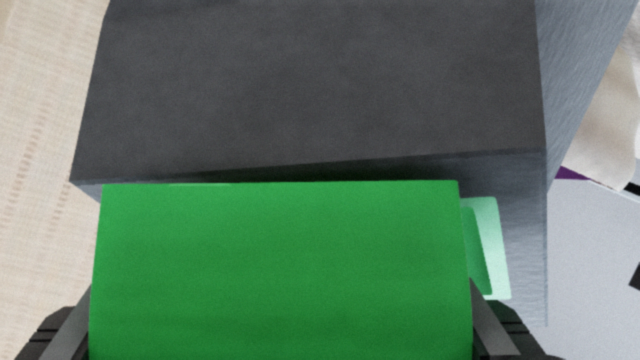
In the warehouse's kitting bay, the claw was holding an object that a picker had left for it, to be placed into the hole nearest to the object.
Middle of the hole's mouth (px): (353, 262)
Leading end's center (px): (283, 248)
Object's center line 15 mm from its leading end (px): (283, 316)
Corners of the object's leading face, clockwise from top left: (98, 183), (458, 179), (410, 292), (158, 296)
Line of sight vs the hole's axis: 71.9 degrees
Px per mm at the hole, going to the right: 4.0
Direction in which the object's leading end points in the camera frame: [-0.03, -0.89, 0.45]
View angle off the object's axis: 68.3 degrees
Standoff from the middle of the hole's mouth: 7 mm
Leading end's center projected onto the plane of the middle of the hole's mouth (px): (285, 217)
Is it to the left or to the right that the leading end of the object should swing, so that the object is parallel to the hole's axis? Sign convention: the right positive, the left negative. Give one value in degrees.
4.5
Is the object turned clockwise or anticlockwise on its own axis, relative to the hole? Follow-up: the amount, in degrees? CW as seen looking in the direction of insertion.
17.3 degrees clockwise
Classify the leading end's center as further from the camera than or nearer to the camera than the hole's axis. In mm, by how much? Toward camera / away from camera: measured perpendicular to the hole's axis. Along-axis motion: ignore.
28 mm nearer
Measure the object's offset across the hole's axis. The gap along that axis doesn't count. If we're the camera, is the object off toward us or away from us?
toward us
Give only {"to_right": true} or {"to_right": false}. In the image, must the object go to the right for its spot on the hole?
{"to_right": true}
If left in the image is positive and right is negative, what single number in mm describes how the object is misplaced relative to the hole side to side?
+16 mm
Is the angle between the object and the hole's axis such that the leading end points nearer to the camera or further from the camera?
Further
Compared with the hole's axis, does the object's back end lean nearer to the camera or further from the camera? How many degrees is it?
2.5 degrees nearer
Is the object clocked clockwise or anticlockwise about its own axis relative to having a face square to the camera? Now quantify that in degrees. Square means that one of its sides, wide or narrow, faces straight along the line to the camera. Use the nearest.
0.8 degrees anticlockwise
